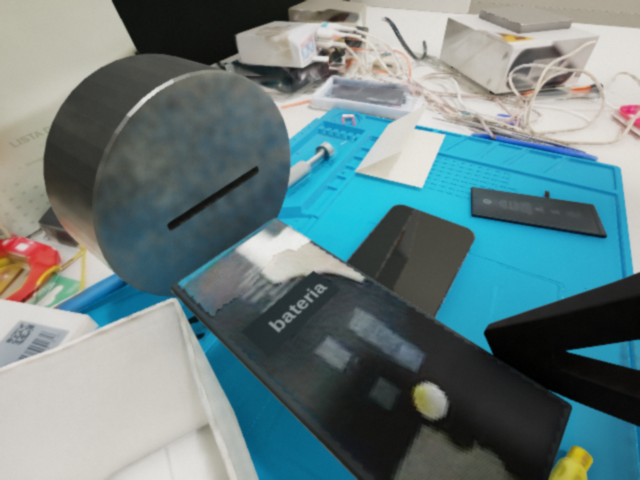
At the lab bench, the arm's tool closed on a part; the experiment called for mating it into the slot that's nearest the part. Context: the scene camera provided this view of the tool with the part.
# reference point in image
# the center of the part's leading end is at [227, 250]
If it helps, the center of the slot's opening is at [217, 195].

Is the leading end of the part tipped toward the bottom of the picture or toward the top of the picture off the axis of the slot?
up

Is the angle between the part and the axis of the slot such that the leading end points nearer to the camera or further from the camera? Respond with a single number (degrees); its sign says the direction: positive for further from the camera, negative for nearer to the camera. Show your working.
Leading end at [227, 250]
50 mm back along its center line: [330, 330]
If it were straight, that would be at [339, 319]
The difference has a component of 2.2 px nearer to the camera
At about 1.03 px/mm, that's 2.2 / 1.03 = 2.1 mm
Its back end leans asin(2.1 / 50) = 2° that way, so its leading end points further from the camera
So: 2

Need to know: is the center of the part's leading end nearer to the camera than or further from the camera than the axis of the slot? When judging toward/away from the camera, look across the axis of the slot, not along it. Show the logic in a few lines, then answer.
Leading end at [227, 250], slot at [217, 195]
Gap along the axis ≈ 22.6 mm
Pushed straight in, it lands at [188, 226]
Its miss has a component of 8.6 px nearer to the camera
Scale that way ≈ 1.84 px/mm
Offset = 8.6 / 1.84 = 4.7 mm
So: nearer
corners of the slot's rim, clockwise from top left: [166, 224], [257, 165], [259, 172], [170, 231]
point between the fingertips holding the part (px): [454, 421]
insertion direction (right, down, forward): [-0.80, -0.41, 0.44]
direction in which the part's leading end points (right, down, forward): [-0.74, -0.46, 0.48]
